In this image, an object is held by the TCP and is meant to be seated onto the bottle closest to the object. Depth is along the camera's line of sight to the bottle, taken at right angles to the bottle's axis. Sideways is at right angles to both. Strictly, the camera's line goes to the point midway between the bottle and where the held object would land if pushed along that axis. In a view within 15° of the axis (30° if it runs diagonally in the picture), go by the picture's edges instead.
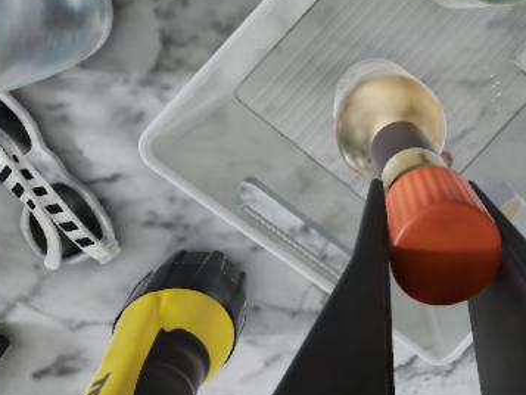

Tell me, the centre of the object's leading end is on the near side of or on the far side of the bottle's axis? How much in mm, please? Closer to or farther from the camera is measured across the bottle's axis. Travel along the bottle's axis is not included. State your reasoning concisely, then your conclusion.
Leading end at (429, 211), bottle at (423, 198)
Gap along the axis ≈ 13.2 mm
Pushed straight on, it lands at (420, 191)
Its miss has a component of 7.4 px to the near side
Scale that way ≈ 3.35 px/mm
Offset = 7.4 / 3.35 = 2.2 mm
Answer: Near side, 2.2 mm

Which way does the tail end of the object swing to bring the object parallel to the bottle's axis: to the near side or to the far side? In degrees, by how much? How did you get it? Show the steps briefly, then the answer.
Leading end at (429, 211)
20 mm back along its center line: (446, 252)
If it were straight, that would be at (448, 252)
The difference has a component of 0.7 px to the near side
At about 4.32 px/mm, that's 0.7 / 4.32 = 0.2 mm
Its tail end leans asin(0.2 / 20) = 1° that way, so its leading end points to the far side
Answer: Far side, 1°

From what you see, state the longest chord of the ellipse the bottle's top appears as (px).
74 px

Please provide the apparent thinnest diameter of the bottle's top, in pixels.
68 px
